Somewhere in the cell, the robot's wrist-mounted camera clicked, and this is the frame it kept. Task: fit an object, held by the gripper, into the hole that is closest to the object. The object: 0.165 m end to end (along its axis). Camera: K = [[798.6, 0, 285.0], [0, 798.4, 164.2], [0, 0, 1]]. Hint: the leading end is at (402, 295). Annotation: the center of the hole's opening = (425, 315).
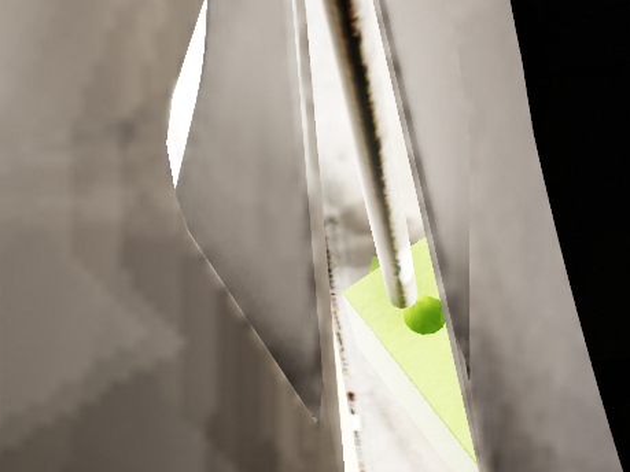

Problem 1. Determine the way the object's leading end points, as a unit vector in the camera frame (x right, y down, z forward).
[0.20, 0.52, 0.83]

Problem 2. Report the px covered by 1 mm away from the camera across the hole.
3.8

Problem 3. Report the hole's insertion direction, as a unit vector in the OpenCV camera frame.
[0.19, 0.60, 0.78]

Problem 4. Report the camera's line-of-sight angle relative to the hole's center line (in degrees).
27

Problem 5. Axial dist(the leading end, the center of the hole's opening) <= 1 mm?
No

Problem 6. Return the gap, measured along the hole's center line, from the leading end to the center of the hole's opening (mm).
8.5

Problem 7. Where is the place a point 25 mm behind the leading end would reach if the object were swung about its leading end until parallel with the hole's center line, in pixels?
(393, 238)

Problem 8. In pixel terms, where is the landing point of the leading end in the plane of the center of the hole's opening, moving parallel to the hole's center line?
(405, 311)

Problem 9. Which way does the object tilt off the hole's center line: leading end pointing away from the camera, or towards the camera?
Away

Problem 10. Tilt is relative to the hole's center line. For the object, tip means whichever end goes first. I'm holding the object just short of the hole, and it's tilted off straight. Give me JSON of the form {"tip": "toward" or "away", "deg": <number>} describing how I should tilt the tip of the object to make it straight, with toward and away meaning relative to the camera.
{"tip": "toward", "deg": 6}

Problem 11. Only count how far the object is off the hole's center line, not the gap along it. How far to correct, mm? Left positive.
-4.5 mm

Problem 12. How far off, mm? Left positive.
4.5 mm

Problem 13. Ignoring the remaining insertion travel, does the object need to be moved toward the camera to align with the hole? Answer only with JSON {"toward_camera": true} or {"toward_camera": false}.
{"toward_camera": true}

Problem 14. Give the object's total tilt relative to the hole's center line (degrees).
6
